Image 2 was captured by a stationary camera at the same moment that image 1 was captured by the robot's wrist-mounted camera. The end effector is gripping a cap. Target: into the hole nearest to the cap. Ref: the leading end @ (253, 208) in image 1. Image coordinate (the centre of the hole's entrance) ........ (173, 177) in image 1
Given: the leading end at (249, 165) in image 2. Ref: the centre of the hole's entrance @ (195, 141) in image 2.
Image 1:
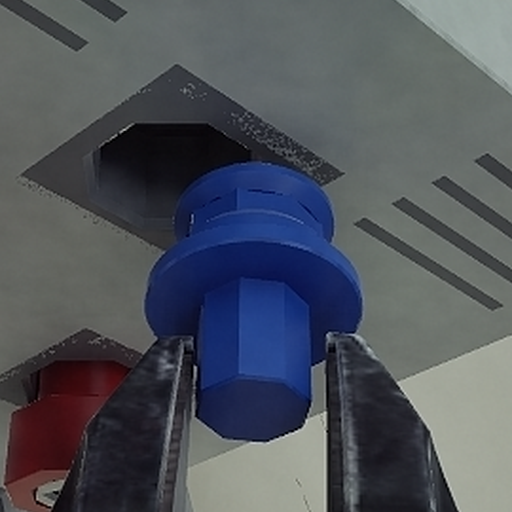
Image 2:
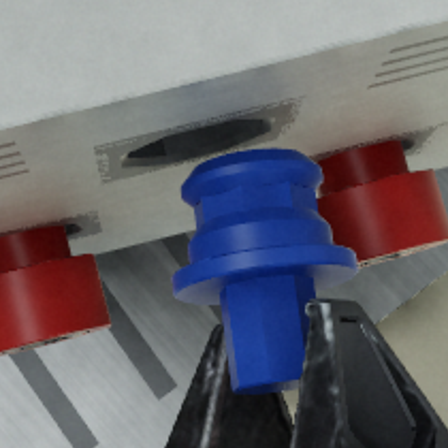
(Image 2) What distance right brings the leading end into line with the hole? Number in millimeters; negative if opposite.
-6
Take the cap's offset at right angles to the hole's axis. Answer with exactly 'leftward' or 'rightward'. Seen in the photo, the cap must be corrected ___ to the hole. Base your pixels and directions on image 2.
leftward
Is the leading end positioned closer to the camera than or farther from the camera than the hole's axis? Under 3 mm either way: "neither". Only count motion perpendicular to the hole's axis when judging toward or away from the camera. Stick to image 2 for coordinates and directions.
Closer
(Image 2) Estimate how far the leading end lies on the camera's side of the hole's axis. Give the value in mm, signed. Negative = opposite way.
8
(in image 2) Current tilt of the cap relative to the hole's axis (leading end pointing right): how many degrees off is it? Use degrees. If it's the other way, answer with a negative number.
7
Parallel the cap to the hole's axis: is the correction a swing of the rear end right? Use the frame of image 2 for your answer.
Yes
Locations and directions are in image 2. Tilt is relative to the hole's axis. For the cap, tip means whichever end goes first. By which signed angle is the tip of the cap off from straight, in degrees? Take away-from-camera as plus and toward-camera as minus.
+6°
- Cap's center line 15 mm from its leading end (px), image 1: (253, 310)
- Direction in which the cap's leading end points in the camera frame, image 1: [0.03, -0.74, 0.67]
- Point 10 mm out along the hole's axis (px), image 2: (214, 214)
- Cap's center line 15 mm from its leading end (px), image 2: (265, 281)
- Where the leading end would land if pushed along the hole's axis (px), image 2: (236, 119)
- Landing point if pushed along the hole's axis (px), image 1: (253, 165)
